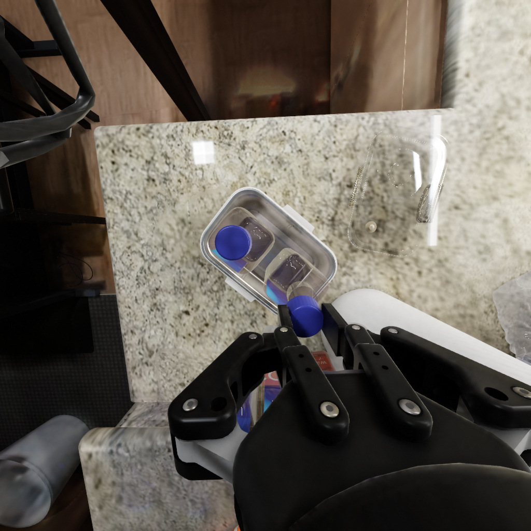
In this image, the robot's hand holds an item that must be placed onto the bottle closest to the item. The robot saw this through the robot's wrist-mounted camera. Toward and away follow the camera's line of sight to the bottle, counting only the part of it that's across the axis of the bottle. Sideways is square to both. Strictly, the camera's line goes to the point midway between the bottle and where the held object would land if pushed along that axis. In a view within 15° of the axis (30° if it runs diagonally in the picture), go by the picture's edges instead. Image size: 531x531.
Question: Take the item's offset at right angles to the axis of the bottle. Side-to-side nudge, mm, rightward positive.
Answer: 4.9 mm
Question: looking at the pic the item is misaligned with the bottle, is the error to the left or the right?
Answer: to the left
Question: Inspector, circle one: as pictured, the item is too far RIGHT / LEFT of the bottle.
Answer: Left
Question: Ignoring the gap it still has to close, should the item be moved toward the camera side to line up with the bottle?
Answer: Yes
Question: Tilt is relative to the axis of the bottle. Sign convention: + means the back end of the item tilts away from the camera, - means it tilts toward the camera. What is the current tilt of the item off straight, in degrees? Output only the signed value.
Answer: +10
